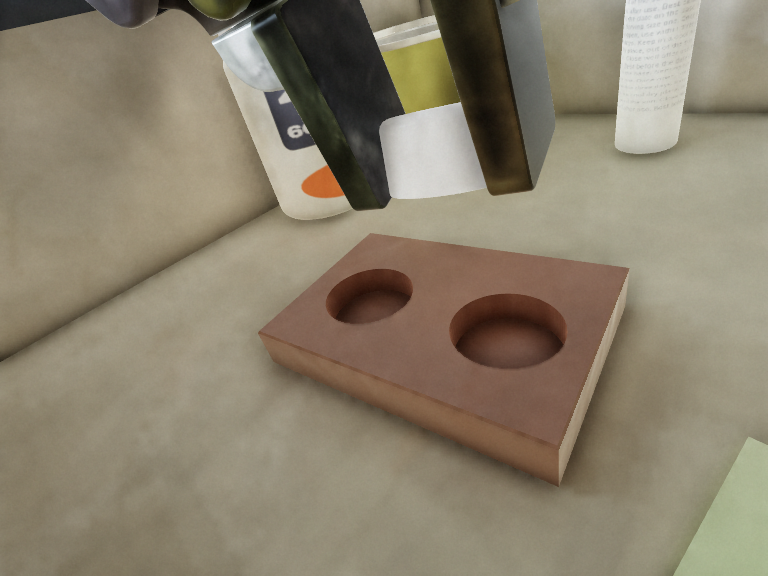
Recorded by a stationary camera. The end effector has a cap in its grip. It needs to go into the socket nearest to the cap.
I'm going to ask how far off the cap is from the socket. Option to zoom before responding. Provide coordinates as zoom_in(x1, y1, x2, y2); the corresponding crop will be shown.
zoom_in(310, 20, 680, 390)
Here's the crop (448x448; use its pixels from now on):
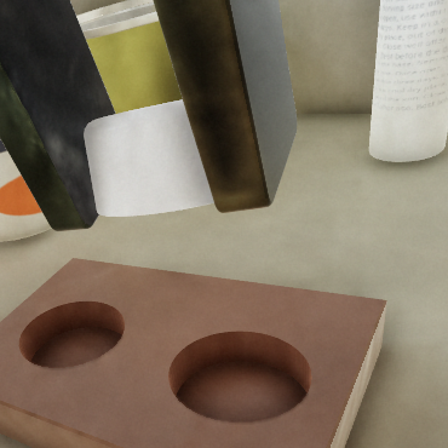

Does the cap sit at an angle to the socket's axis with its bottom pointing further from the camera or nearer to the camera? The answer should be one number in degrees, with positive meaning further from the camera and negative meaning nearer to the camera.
-15

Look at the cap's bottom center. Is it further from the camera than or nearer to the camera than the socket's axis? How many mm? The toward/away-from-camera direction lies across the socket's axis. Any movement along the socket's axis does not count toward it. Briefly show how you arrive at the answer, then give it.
Bottom at [171, 199], socket at [236, 372]
Gap along the axis ≈ 35.5 mm
Pushed straight in, it lands at [197, 364]
Its miss has a component of 11.9 px further from the camera
Scale that way ≈ 3.45 px/mm
Offset = 11.9 / 3.45 = 3.4 mm
Final answer: further, 3.4 mm

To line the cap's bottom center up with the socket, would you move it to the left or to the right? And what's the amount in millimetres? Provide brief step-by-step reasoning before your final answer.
Bottom at [171, 199], socket at [236, 372]
Gap along the axis ≈ 35.5 mm
Pushed straight in, it lands at [197, 364]
Its miss has a component of 38.4 px to the left
Scale that way ≈ 5.25 px/mm
Offset = 38.4 / 5.25 = 7.3 mm
Final answer: right, 7.3 mm
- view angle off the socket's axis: 47 degrees
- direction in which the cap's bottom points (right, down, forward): [0.18, 0.92, 0.34]
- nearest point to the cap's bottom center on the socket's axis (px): [220, 200]
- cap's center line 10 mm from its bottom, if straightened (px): [162, 137]
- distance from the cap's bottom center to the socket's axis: 8.1 mm
